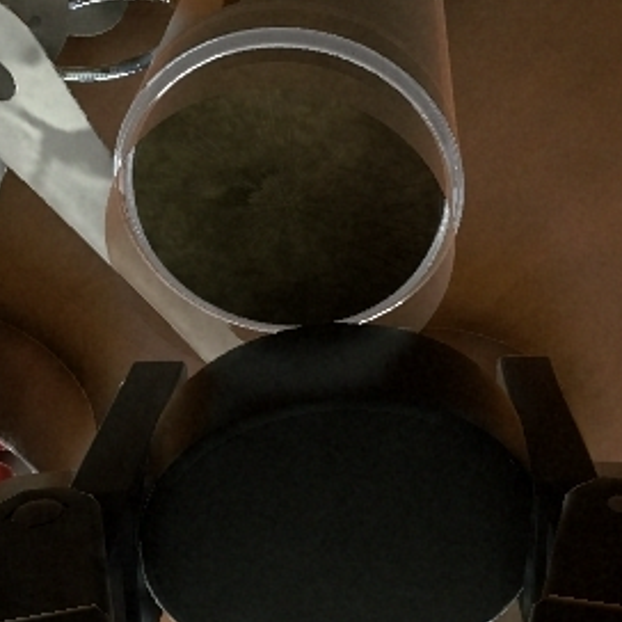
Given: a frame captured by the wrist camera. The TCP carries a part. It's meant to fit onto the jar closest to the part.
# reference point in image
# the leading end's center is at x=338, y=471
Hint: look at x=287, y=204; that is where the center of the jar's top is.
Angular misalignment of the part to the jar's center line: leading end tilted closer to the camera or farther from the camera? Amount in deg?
farther, 1°

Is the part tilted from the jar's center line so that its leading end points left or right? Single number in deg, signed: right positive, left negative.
-4

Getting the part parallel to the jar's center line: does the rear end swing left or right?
left

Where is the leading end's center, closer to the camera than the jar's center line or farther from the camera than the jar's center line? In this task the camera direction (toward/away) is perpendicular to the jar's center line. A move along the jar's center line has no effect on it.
farther

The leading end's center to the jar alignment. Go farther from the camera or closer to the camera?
closer
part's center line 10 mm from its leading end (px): x=342, y=535
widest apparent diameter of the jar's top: 308 px
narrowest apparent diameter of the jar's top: 262 px
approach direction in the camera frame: [0.01, -0.58, 0.82]
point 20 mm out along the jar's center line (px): x=271, y=301
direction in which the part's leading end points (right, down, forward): [-0.07, -0.57, 0.82]
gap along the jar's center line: 20.8 mm
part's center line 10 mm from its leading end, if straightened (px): x=335, y=536
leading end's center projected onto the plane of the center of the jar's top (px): x=345, y=360
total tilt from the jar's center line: 5°
